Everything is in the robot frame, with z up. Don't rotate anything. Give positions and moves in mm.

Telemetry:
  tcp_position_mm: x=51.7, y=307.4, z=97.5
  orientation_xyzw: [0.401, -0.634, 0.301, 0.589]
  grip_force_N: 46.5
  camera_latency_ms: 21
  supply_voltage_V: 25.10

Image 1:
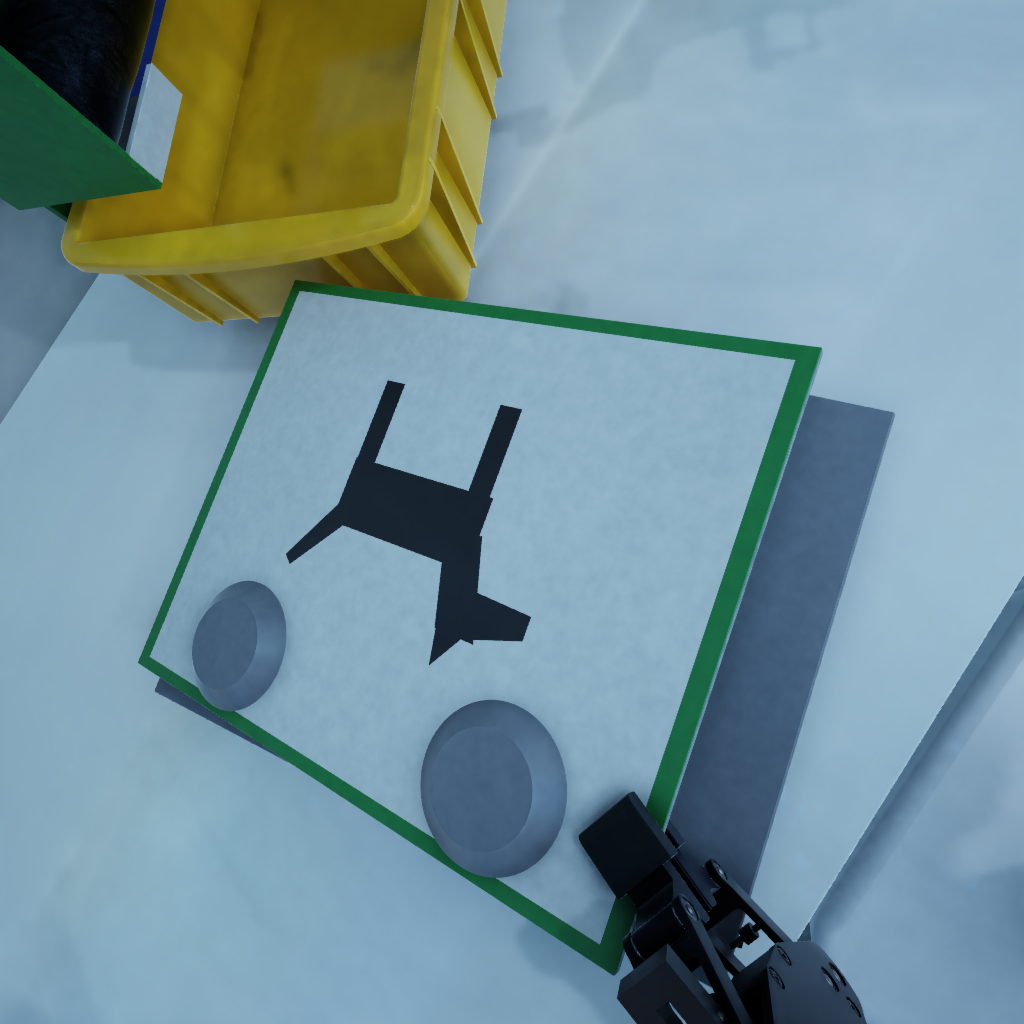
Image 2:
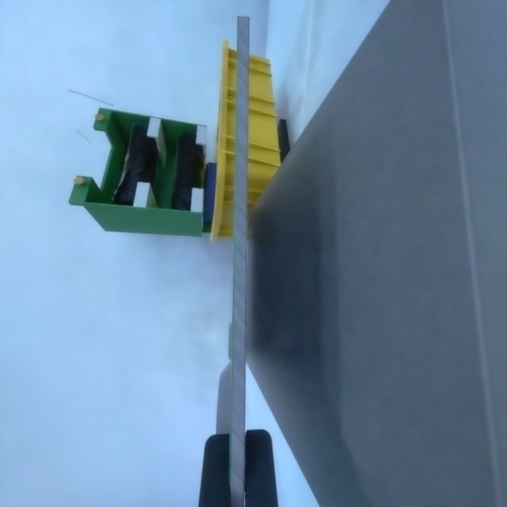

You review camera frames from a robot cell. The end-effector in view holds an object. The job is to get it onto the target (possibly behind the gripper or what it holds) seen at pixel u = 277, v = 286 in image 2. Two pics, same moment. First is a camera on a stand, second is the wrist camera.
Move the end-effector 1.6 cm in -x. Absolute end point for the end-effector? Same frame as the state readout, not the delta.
x=35.7, y=307.4, z=97.5
